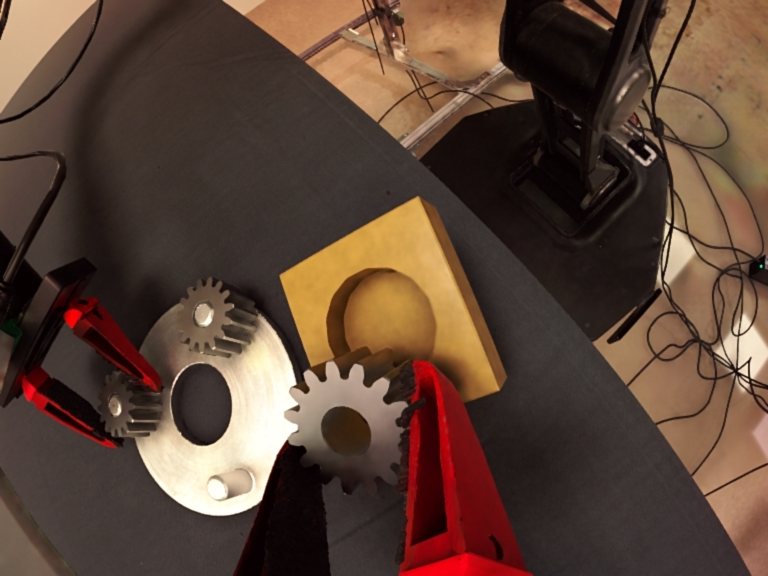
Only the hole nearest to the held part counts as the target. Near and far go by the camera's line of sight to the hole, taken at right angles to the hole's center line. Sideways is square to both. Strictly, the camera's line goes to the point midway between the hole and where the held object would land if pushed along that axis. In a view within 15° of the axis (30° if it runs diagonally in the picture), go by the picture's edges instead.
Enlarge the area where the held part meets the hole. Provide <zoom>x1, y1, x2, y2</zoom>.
<zoom>190, 196, 570, 576</zoom>
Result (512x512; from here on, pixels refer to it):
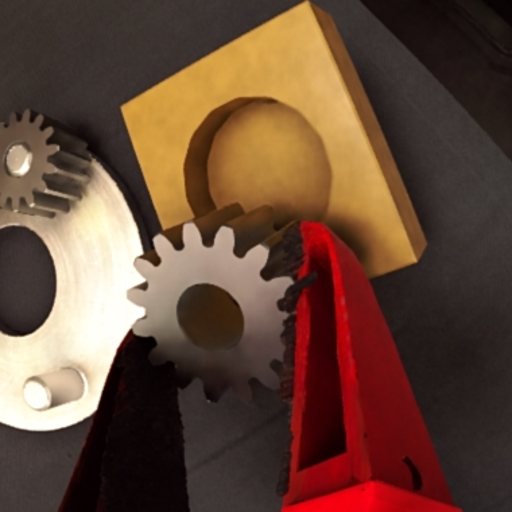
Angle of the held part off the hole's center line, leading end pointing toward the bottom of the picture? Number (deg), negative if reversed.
-3
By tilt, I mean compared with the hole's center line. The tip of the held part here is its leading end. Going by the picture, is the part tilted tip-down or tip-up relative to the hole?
tip-up
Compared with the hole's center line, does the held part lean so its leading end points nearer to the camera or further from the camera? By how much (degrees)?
4° further
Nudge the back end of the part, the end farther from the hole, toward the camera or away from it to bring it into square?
Away from it
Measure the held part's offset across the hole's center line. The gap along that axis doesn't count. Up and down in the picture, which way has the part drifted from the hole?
Down
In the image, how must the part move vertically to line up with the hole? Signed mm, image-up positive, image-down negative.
+25 mm
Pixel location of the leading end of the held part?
[252, 284]
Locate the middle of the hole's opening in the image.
[252, 178]
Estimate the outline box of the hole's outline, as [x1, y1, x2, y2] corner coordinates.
[184, 96, 332, 258]
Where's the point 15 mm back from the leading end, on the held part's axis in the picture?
[228, 303]
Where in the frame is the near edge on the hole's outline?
[324, 144]
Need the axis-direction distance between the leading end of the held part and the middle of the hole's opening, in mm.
10
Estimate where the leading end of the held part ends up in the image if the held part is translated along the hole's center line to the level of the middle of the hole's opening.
[267, 274]
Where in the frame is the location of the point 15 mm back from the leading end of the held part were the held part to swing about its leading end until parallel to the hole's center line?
[223, 301]
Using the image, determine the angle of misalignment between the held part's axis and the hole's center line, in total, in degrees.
5
